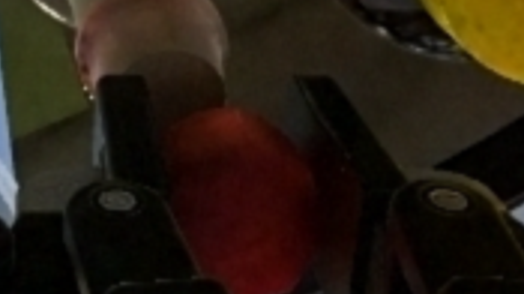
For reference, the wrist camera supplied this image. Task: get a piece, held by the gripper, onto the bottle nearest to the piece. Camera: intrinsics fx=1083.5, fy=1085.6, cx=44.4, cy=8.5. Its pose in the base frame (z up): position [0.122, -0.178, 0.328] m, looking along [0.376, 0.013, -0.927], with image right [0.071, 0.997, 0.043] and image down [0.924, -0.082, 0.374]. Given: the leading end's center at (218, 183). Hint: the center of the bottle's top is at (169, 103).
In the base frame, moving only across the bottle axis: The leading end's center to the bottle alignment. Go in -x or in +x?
-x
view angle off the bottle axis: 28°

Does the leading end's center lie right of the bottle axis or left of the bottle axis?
right

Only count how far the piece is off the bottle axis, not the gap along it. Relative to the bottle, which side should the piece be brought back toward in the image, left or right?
Left
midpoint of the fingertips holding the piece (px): (207, 132)

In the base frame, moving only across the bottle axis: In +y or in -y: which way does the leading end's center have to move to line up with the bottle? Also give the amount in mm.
6 mm -y

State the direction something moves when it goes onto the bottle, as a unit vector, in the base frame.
[0.00, 0.00, -1.00]
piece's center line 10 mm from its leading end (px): (231, 215)

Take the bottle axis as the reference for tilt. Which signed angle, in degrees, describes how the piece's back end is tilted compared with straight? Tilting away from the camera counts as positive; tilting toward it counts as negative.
-5°

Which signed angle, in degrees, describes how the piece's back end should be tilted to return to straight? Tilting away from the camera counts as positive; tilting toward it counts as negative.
+5°
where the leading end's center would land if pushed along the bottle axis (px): (206, 149)

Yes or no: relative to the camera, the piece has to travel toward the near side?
Yes

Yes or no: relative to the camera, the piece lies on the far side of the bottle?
Yes

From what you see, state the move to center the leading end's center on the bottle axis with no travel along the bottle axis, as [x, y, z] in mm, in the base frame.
[-8.7, -5.6, 0.0]
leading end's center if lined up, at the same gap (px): (180, 135)
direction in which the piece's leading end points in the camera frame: [-0.03, -0.29, 0.96]
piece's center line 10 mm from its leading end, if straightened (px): (232, 220)
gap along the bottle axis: 10 mm
